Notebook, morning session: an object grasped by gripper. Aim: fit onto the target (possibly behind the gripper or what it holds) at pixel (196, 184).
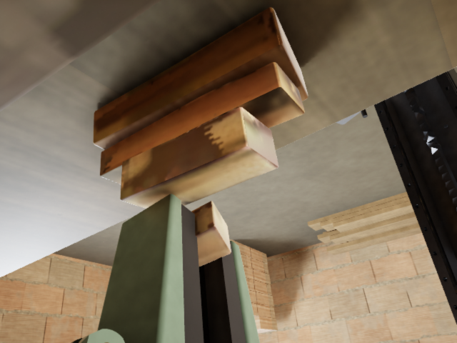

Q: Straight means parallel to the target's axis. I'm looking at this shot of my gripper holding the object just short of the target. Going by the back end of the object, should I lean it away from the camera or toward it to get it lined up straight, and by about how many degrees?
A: Away from the camera, 19°
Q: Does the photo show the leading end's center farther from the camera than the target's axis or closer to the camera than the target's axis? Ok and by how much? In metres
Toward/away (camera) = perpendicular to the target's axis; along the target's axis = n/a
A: 0.021 m farther
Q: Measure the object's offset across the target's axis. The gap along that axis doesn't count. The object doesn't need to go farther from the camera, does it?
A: No, it doesn't.
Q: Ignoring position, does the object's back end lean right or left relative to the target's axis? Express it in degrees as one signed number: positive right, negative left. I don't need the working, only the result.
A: 1
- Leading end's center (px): [196, 223]
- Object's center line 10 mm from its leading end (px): [197, 246]
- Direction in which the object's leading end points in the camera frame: [-0.12, -0.66, 0.74]
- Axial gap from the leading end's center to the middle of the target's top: 0.004 m
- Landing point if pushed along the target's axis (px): [195, 213]
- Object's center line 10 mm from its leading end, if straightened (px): [197, 251]
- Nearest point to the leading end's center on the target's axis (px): [197, 196]
